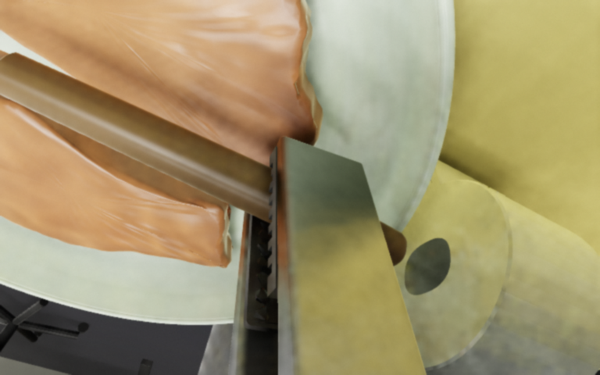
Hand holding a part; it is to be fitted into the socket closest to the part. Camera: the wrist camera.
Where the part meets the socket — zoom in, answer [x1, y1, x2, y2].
[210, 80, 500, 370]
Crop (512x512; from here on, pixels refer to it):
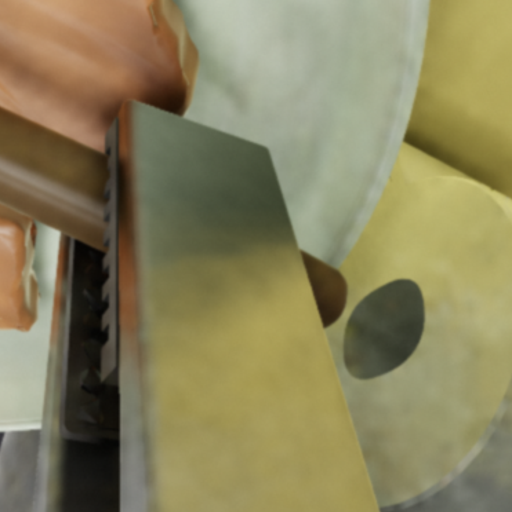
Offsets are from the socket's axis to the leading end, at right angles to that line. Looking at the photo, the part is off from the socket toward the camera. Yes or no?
No
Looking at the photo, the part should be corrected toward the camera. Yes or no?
Yes
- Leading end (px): (330, 308)
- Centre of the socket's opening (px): (381, 328)
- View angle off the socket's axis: 55°
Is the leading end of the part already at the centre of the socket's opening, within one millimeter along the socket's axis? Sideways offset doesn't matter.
No
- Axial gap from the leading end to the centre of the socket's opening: 8.4 mm
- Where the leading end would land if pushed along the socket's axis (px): (374, 327)
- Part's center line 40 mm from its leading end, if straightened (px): (99, 205)
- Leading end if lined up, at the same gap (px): (337, 309)
